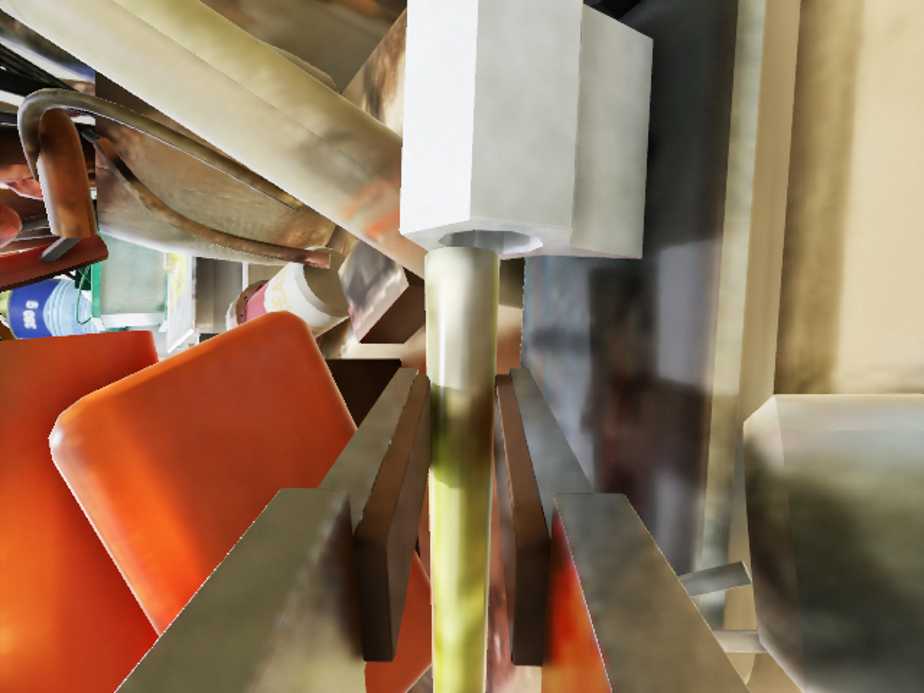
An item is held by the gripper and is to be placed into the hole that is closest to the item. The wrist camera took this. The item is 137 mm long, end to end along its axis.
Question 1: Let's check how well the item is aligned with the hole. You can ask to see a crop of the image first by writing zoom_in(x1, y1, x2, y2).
zoom_in(220, 140, 630, 550)
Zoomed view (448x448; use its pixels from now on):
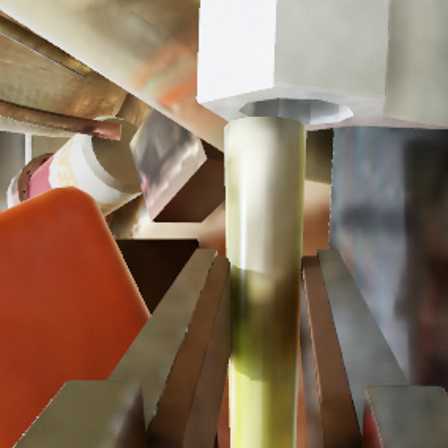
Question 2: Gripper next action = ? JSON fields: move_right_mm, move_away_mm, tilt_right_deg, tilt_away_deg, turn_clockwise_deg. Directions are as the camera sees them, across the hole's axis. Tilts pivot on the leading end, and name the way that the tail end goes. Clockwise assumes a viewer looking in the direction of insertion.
{"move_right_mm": 5.2, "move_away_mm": -2.6, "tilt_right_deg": -2, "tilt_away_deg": 3, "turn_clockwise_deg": 0}
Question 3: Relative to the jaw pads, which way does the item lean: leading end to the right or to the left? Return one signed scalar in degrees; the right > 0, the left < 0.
0
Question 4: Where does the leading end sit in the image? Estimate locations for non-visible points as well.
(265, 127)
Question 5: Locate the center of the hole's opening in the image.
(296, 113)
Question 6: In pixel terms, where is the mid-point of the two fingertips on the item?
(266, 292)
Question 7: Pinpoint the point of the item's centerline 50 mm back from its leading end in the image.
(263, 416)
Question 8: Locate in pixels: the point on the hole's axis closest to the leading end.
(295, 126)
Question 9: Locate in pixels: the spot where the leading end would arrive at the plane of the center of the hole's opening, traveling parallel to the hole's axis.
(265, 115)
